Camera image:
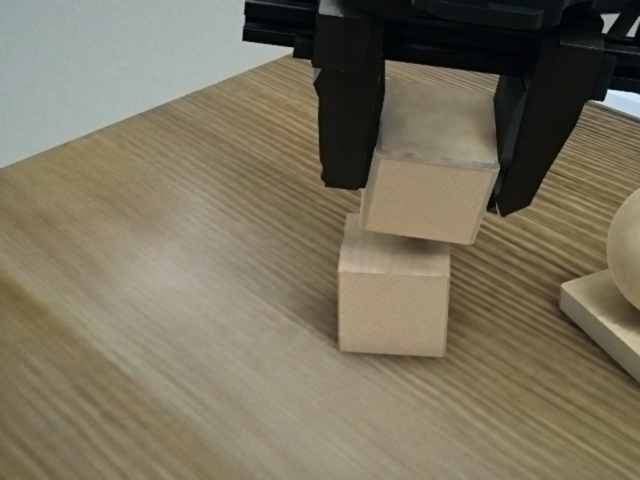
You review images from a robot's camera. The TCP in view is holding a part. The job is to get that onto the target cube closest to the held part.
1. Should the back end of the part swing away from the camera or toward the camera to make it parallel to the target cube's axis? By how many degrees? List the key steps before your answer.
If it were straight, the part would be seen about 58° from end-on
It's seen about 44° from end-on
Its back end leans 58 - 44 = 14° toward the camera, so its bottom points away from the camera
Answer: Away, 14°

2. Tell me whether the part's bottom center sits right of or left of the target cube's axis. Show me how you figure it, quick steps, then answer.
Bottom at (416, 196), target cube at (395, 242)
Gap along the axis ≈ 11.5 mm
Pushed straight on, it lands at (415, 230)
Its miss has a component of 19.2 px right
Scale that way ≈ 3.57 px/mm
Offset = 19.2 / 3.57 = 5.4 mm
Answer: Right

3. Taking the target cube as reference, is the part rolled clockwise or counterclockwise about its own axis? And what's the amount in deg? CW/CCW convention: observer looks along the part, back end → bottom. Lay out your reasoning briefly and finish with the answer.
Across its bottom, its midline runs from (360, 188) to (473, 204)
Matched to the target cube, that would run from (360, 187) to (473, 205)
So it's rolled about 1° counterclockwise
Answer: Counterclockwise, 1°

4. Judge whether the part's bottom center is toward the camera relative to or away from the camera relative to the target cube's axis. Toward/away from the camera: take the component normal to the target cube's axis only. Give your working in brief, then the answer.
Bottom at (416, 196), target cube at (395, 242)
Gap along the axis ≈ 11.5 mm
Pushed straight on, it lands at (415, 230)
Its miss has a component of 12.4 px away from the camera
Scale that way ≈ 2.02 px/mm
Offset = 12.4 / 2.02 = 6.1 mm
Answer: Away

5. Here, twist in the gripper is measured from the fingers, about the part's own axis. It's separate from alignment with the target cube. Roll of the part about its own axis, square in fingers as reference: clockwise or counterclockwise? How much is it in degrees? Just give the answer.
Clockwise, 1°

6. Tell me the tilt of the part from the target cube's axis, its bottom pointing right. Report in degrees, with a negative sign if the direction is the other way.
-8

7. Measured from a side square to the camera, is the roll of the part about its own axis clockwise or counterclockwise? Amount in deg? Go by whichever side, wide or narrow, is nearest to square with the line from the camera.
Counterclockwise, 9°
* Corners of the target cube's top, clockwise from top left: (345, 212), (450, 216), (451, 276), (336, 271)
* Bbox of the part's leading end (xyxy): [356, 150, 473, 246]
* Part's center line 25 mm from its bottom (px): (434, 130)
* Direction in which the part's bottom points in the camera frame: [-0.10, 0.64, 0.76]
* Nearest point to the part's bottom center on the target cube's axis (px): (396, 208)
